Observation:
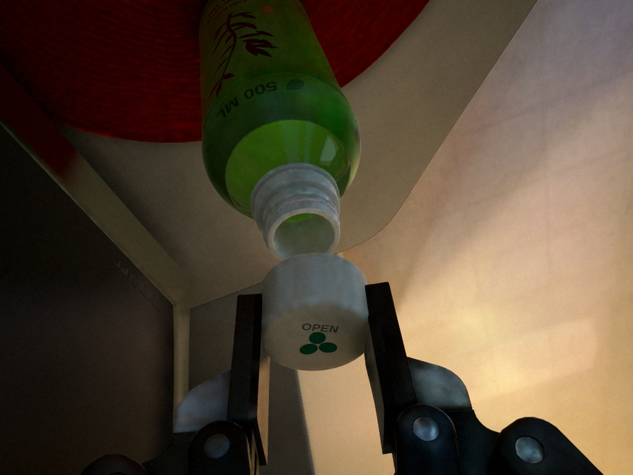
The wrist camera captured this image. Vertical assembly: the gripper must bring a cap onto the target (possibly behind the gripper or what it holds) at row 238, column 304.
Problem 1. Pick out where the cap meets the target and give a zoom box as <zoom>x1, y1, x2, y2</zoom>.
<zoom>190, 140, 460, 410</zoom>
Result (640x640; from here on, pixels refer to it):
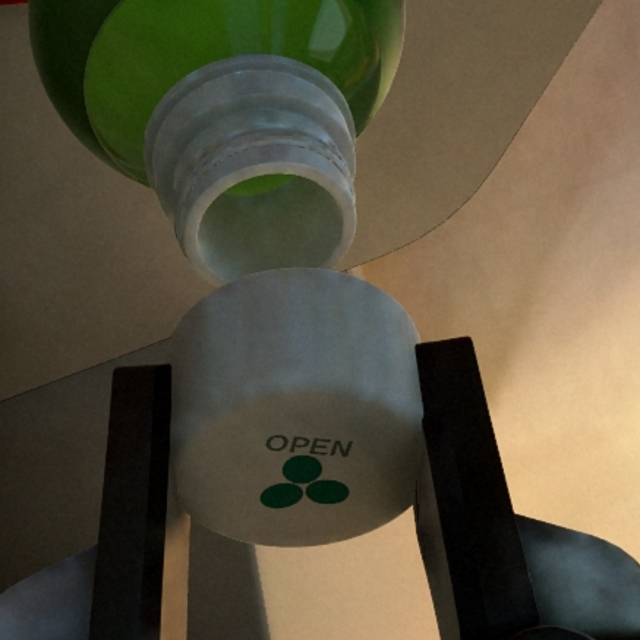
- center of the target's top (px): x=270, y=233
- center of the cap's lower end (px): x=293, y=354
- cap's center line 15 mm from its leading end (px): x=300, y=456
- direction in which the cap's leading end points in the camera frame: [-0.06, -0.67, 0.74]
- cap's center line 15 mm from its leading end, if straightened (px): x=316, y=452
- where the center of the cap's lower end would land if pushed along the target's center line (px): x=255, y=192
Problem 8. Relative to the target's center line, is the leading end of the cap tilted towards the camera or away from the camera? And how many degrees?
towards, 0.8°
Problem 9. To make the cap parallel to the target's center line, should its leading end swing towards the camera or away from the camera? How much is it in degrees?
away, 0.8°
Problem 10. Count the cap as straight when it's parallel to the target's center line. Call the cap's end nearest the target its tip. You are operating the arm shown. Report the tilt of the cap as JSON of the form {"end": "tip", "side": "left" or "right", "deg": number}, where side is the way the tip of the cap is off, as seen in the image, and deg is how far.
{"end": "tip", "side": "right", "deg": 6.8}
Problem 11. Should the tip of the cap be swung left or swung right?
It should be swung left.
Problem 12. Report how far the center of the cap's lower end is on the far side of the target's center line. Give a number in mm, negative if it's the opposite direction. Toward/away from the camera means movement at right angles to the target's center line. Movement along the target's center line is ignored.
-7.8
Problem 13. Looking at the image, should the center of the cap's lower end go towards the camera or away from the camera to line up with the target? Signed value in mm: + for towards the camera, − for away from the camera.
-7.8
